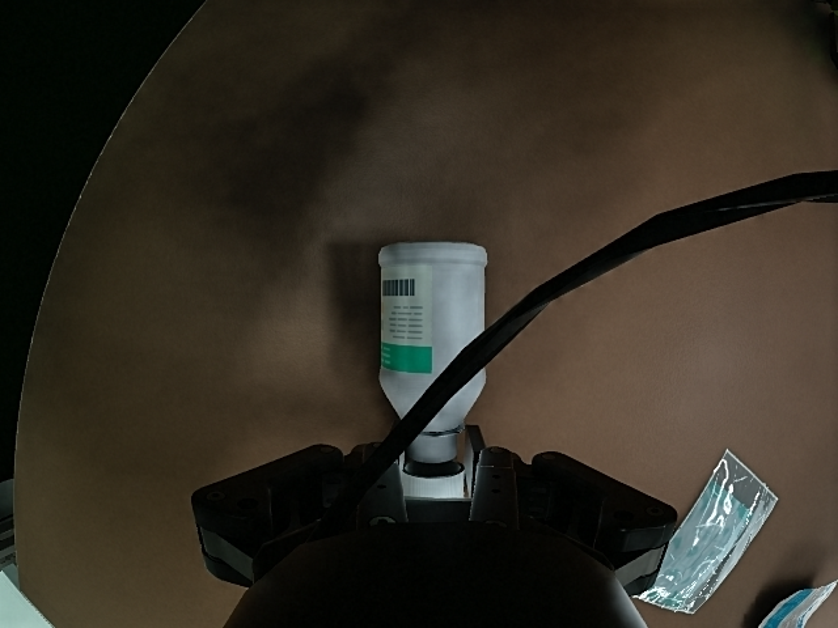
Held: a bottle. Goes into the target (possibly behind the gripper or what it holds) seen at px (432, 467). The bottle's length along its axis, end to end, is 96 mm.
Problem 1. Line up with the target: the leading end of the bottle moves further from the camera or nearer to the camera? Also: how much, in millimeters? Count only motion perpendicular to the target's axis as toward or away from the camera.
nearer, 3.1 mm
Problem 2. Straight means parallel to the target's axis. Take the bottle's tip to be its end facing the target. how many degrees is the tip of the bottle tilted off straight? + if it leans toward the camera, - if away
-5°
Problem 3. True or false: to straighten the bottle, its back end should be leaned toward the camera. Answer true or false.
false
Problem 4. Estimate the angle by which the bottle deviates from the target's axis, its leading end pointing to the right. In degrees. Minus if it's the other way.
0
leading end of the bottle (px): (431, 454)
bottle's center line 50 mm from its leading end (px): (432, 350)
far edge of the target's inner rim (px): (432, 458)
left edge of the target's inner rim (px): (405, 467)
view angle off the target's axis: 70°
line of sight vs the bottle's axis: 68°
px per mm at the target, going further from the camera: 0.7
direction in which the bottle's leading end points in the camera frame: [0.00, 1.00, 0.04]
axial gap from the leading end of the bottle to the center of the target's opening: 5.7 mm
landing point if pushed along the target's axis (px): (431, 465)
